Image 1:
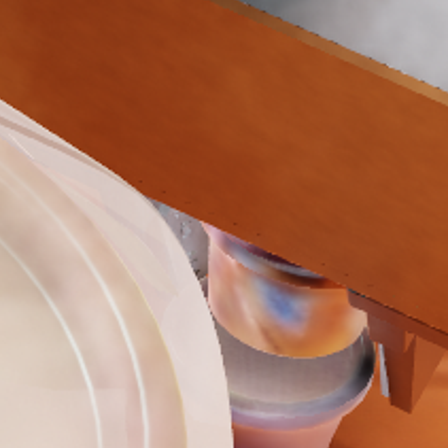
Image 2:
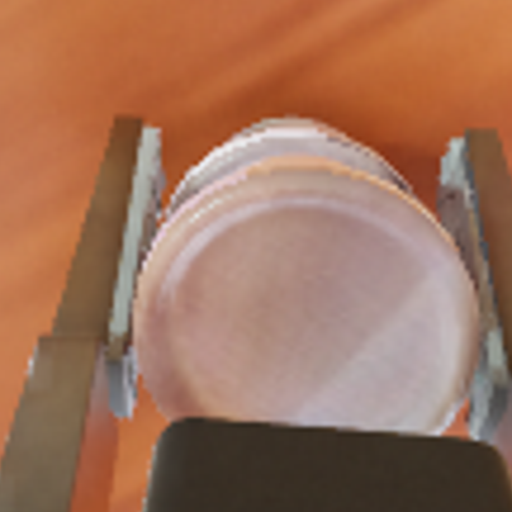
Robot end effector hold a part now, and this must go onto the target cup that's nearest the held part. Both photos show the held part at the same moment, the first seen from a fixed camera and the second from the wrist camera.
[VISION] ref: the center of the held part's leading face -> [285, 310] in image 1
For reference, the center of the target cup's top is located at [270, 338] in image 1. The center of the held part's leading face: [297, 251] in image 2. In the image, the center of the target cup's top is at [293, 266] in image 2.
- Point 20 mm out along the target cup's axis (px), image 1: [287, 258]
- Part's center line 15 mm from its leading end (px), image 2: [300, 298]
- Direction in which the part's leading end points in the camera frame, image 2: [0.12, -0.20, 0.97]
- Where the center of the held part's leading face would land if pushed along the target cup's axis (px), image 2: [296, 239]
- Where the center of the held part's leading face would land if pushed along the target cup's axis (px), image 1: [282, 325]
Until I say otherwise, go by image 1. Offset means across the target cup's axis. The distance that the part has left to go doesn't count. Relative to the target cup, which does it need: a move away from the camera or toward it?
toward
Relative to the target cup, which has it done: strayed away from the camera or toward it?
away
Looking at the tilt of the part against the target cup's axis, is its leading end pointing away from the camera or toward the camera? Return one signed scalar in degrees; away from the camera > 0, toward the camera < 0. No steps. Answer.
-4
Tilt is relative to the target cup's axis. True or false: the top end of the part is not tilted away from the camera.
False
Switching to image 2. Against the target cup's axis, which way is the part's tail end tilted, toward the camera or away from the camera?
Toward
